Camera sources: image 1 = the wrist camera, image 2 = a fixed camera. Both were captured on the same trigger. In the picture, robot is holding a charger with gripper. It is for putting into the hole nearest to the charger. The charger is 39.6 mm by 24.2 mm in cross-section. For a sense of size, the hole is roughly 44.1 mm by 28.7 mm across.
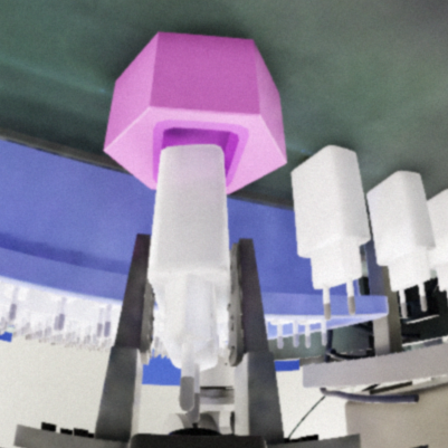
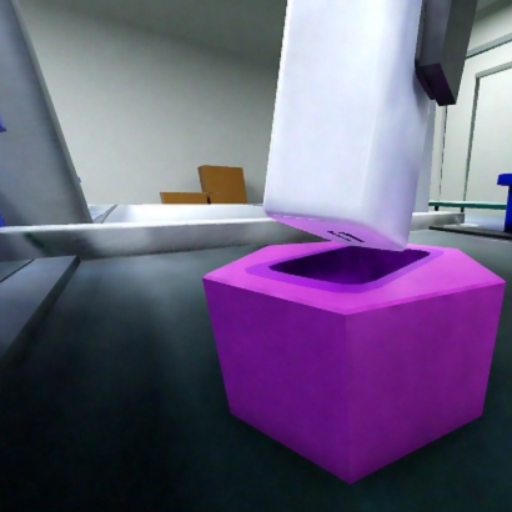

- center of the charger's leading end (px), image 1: (195, 179)
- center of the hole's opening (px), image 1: (196, 159)
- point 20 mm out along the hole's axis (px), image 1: (195, 205)
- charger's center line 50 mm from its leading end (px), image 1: (193, 288)
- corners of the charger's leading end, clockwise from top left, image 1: (158, 144), (222, 140), (226, 209), (171, 211)
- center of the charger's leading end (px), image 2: (347, 237)
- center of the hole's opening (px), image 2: (360, 258)
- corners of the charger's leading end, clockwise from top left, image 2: (250, 212), (364, 224), (410, 253), (339, 244)
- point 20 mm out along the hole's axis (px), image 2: (359, 180)
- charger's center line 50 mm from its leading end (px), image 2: (378, 26)
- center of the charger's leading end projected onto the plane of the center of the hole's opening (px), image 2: (348, 262)
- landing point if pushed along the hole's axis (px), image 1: (195, 165)
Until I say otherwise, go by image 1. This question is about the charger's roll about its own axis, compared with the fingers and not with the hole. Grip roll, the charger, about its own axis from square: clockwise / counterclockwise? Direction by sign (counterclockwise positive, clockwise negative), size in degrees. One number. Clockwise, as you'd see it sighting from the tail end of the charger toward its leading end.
8
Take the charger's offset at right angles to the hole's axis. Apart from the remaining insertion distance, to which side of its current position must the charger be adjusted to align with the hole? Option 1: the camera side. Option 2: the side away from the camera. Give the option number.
1
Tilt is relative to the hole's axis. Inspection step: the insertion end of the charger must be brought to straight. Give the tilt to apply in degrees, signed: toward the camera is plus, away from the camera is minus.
18°
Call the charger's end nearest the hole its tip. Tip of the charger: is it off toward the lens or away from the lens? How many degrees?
Away from the lens, 18°
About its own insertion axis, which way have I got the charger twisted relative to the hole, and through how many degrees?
Counterclockwise, through 11 degrees.
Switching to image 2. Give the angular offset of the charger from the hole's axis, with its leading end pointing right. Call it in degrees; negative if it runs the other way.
-9
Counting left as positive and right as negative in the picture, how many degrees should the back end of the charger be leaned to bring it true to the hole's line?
9°
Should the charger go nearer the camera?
No
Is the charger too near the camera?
Yes
